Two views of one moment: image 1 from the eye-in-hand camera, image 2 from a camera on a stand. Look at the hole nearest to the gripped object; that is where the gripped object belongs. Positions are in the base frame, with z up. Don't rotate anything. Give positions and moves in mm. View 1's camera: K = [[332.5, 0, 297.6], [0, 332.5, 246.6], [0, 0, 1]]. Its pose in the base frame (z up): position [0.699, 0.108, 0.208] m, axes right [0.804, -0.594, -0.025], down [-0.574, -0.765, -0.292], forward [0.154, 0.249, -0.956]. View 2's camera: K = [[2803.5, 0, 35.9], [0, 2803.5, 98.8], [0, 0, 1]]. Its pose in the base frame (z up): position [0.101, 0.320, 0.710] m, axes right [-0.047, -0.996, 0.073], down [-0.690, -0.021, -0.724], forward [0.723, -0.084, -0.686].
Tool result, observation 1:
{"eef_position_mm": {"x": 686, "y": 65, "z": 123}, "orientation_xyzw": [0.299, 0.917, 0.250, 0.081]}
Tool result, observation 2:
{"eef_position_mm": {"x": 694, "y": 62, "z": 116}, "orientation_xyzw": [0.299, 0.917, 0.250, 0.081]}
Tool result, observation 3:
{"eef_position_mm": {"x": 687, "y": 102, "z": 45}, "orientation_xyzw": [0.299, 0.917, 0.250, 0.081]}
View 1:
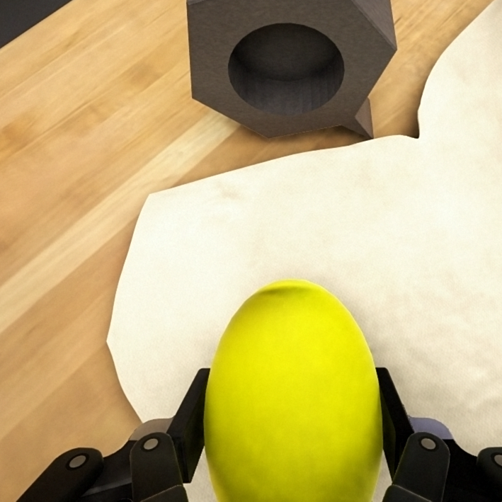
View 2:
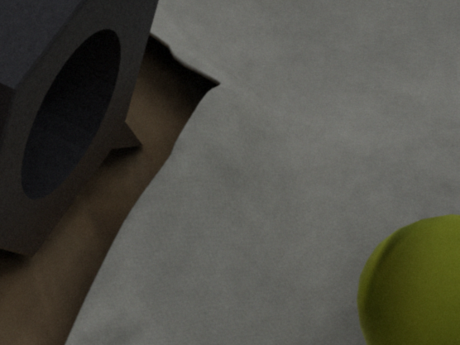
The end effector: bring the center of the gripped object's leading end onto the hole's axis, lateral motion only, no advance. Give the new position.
{"x": 687, "y": 102, "z": 45}
